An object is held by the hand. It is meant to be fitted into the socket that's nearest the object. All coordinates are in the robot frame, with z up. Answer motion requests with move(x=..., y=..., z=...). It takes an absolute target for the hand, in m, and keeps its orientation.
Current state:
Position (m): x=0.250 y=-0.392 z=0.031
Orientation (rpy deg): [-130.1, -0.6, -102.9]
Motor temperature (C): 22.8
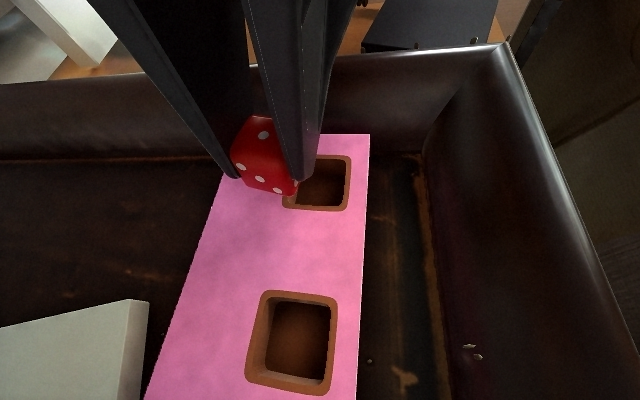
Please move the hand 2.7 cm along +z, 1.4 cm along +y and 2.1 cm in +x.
move(x=0.271, y=-0.378, z=0.058)
